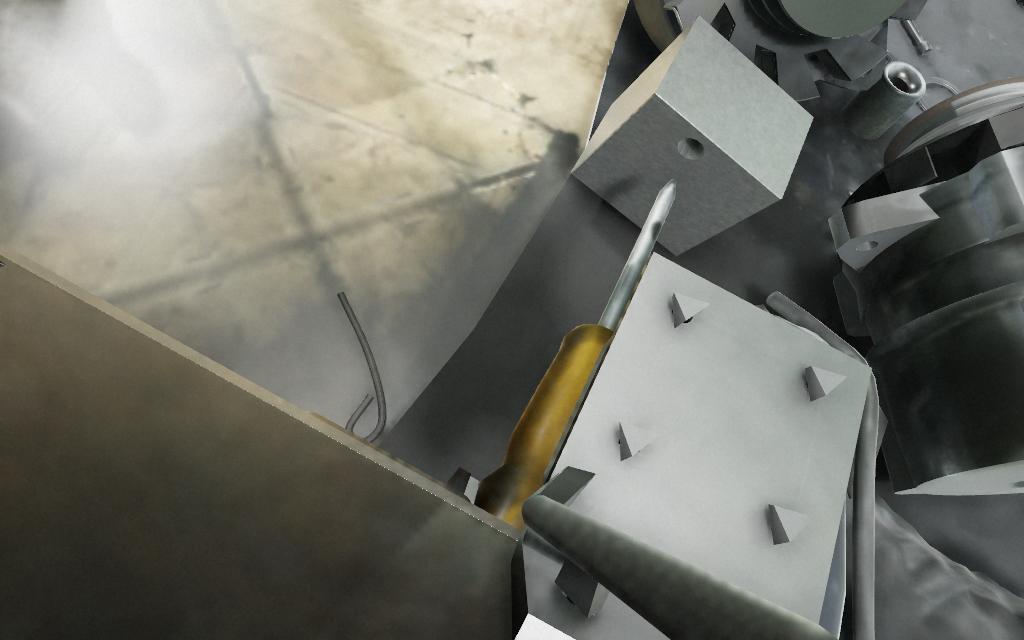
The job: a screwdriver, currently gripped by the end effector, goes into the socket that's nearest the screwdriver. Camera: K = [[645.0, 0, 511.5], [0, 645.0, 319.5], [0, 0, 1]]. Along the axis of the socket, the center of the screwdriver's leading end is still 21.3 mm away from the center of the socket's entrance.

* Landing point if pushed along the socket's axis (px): (691, 144)
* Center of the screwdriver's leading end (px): (673, 181)
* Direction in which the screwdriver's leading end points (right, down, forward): [0.41, -0.72, 0.56]
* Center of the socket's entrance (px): (690, 149)
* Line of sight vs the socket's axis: 45°
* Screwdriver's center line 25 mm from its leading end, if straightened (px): (650, 227)

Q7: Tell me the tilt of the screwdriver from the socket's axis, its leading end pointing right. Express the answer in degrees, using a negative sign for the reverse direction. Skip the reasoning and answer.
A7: -1

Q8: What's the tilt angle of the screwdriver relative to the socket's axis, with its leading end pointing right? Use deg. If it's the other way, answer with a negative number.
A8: -1

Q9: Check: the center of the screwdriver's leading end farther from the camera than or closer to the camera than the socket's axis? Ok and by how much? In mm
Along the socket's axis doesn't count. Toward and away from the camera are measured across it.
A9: 2 mm closer

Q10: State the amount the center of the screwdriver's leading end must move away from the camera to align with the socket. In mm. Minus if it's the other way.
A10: 2
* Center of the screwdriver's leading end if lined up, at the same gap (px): (672, 185)
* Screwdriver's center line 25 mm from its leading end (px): (655, 221)

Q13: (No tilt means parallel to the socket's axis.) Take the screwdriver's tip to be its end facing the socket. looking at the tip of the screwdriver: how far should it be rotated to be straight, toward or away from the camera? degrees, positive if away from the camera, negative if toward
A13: -9°
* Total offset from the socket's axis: 2 mm
